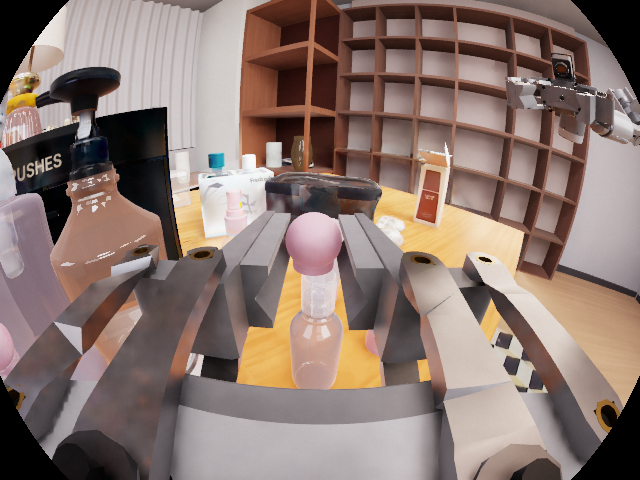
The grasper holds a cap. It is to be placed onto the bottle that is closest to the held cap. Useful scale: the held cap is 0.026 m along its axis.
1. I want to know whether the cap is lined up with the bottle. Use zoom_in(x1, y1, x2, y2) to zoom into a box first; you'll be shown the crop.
zoom_in(220, 160, 360, 300)
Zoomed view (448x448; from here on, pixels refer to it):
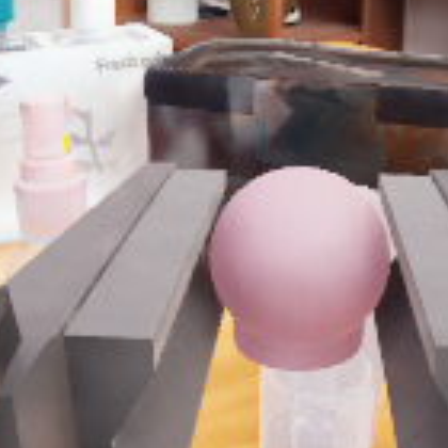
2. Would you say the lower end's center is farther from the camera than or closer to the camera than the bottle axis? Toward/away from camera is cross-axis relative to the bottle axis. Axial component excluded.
Closer
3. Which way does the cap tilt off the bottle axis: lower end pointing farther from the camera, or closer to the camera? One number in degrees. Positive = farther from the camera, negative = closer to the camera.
-1.2
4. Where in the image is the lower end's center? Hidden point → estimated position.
[298, 338]
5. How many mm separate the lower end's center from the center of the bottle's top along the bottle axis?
6 mm
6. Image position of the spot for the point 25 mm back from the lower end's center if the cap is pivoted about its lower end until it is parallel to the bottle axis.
[303, 177]
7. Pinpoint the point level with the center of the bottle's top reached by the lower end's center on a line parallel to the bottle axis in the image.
[296, 372]
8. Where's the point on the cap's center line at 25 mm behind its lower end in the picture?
[302, 176]
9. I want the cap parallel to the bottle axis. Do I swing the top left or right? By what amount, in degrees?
Right, 0.6 degrees
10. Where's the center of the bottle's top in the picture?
[317, 367]
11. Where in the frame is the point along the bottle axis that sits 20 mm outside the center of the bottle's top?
[323, 249]
